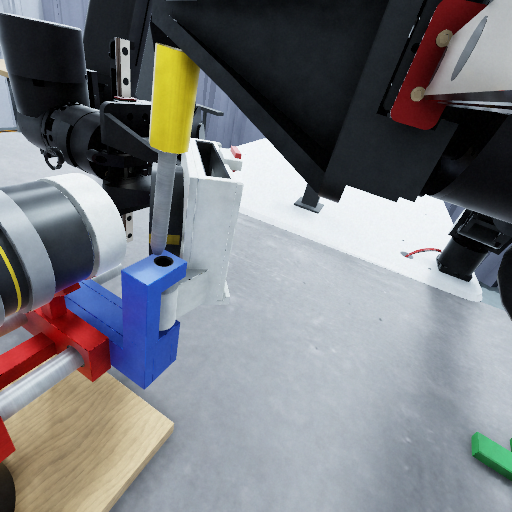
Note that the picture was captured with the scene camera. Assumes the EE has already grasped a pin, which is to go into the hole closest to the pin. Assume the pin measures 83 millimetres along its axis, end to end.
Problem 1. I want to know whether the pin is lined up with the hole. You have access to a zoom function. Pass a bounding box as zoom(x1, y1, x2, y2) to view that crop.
zoom(90, 180, 190, 280)
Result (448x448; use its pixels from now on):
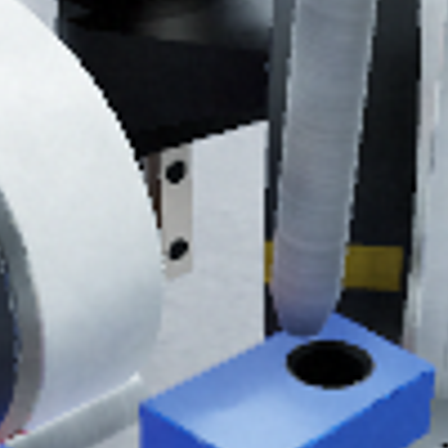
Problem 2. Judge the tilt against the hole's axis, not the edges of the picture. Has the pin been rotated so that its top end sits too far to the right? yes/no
yes
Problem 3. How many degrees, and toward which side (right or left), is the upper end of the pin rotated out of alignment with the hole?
3° to the right
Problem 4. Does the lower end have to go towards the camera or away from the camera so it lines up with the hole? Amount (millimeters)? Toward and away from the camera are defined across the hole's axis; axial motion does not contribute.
towards, 2.5 mm
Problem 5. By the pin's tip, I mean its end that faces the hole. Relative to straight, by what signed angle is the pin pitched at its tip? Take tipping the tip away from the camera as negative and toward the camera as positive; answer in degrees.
-2°
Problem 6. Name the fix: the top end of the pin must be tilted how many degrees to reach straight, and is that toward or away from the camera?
2 degrees away from the camera
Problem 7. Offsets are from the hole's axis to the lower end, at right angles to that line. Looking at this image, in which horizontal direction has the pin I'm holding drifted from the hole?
To the left.
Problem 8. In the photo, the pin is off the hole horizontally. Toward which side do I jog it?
The right side
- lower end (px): (301, 329)
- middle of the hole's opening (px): (330, 364)
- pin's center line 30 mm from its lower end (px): (328, 74)
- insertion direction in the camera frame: [-0.21, 0.83, 0.52]
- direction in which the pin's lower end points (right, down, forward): [-0.27, 0.80, 0.53]
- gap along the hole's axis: 2.7 mm
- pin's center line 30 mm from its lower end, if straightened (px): (311, 67)
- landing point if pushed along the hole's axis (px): (300, 349)
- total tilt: 4°
